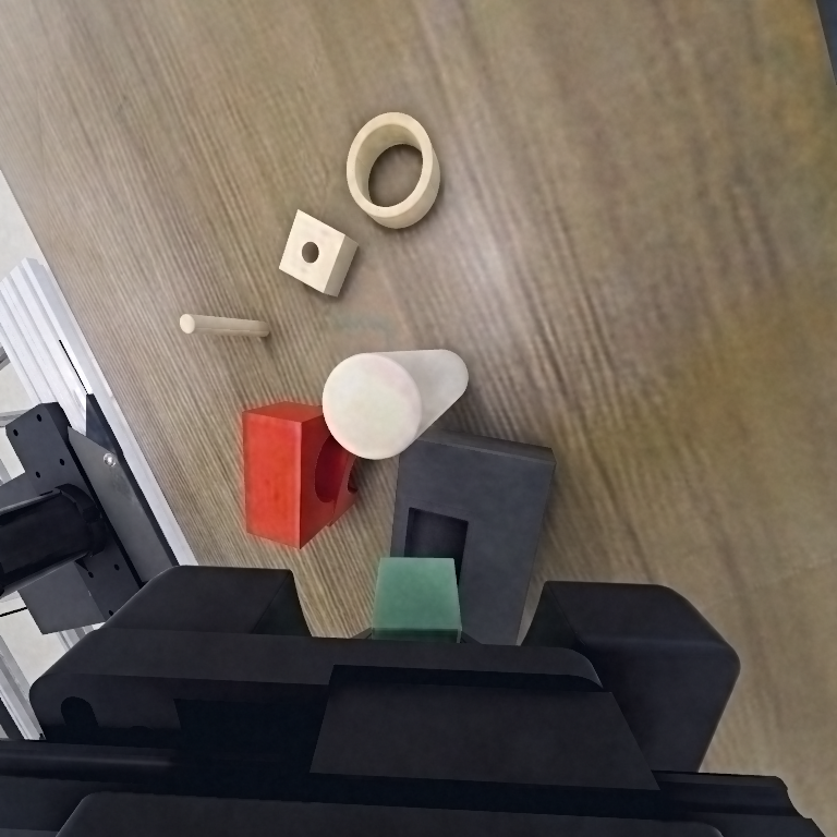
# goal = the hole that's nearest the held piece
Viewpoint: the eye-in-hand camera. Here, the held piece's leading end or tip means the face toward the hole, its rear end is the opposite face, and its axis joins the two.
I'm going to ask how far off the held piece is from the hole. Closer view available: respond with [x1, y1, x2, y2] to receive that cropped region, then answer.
[290, 480, 560, 750]
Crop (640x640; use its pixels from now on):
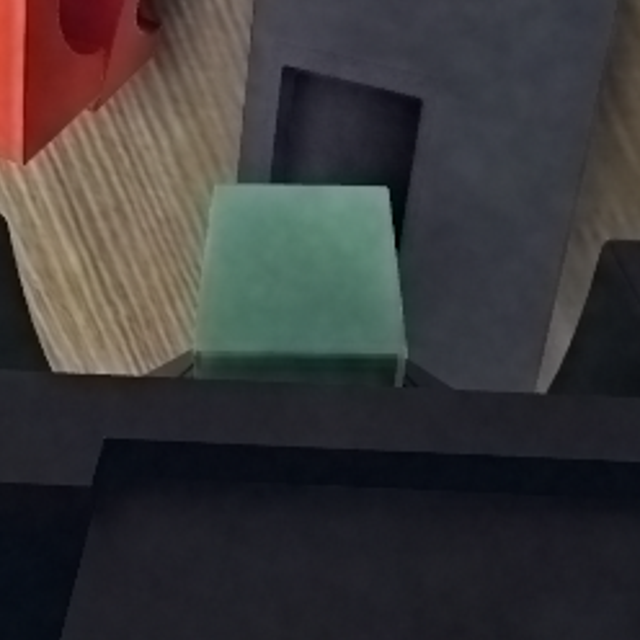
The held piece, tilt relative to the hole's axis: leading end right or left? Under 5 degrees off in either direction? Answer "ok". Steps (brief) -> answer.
Leading end at (297,296)
10 mm back along its center line: (297,350)
If it were straight, that would be at (281,338)
The difference has a component of 19.0 px right
At about 5.88 px/mm, that's 19.0 / 5.88 = 3.2 mm
Its rear end leans asin(3.2 / 10) = 19° that way, so its leading end points left
Final answer: left
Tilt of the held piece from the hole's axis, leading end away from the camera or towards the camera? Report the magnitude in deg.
towards, 9 degrees
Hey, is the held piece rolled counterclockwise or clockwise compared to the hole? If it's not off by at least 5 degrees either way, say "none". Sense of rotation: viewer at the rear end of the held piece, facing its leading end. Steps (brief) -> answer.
Across its leading end, its midline runs from (218,294) to (377,297)
Matched to the hole, that would run from (218,292) to (376,300)
So it's rolled about 3° counterclockwise
Final answer: none
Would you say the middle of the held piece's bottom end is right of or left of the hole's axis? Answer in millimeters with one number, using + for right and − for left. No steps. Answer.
-0.5
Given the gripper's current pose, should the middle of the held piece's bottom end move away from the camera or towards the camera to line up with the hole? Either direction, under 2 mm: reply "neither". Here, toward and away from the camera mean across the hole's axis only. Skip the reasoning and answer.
neither
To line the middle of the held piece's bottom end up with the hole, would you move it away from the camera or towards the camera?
away
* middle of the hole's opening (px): (334,204)
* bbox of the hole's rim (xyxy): [256, 64, 423, 339]
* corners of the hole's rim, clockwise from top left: (282,64), (423,98), (384,339), (256,298)
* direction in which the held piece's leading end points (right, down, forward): [0.00, -0.45, 0.89]
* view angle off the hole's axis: 39 degrees
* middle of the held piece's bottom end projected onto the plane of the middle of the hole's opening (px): (334,198)
